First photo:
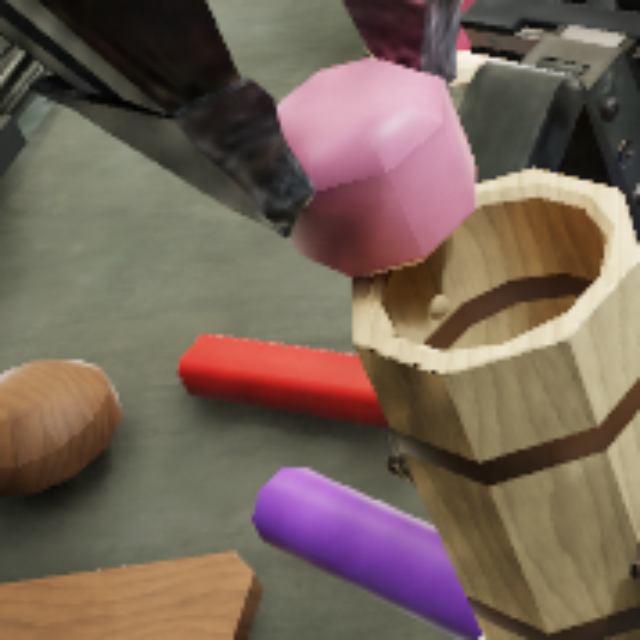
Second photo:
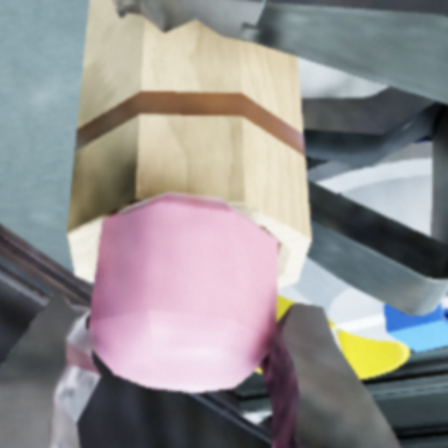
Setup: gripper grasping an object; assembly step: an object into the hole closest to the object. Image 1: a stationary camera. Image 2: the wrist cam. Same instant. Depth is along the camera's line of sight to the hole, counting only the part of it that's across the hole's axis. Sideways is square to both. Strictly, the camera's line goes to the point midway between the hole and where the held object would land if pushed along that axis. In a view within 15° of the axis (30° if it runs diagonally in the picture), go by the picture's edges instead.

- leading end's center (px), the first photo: [398, 228]
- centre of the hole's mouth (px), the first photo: [492, 263]
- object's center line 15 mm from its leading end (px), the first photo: [364, 153]
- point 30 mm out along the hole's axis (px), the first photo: [429, 94]
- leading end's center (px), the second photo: [188, 220]
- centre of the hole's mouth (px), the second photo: [186, 259]
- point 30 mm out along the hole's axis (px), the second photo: [184, 428]
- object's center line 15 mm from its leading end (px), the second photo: [181, 309]
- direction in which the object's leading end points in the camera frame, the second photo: [0.10, -0.86, 0.50]
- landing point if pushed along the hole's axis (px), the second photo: [188, 209]
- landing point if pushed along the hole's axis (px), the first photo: [402, 238]

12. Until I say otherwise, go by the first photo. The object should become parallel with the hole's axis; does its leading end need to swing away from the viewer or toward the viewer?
toward

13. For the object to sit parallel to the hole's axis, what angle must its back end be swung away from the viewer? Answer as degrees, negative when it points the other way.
4

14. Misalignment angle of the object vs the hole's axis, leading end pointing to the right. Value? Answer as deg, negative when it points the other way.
1

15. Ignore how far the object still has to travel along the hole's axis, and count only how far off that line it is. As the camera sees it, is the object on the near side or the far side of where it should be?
the far side

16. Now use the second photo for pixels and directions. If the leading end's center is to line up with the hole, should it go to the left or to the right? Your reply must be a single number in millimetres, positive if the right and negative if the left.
-0.3
